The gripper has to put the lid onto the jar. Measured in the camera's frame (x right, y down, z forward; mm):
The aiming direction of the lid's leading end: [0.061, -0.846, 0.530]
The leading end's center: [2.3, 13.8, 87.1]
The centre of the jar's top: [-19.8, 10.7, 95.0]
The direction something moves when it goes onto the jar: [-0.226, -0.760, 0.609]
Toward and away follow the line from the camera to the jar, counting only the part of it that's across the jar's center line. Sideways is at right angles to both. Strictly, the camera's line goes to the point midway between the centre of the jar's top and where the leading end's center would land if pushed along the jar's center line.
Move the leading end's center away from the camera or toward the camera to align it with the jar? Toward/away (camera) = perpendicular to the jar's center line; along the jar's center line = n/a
away
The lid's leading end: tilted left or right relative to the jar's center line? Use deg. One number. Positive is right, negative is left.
17
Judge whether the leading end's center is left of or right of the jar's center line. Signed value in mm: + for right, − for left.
20.0
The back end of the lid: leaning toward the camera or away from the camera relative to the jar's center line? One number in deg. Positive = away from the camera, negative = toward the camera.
6
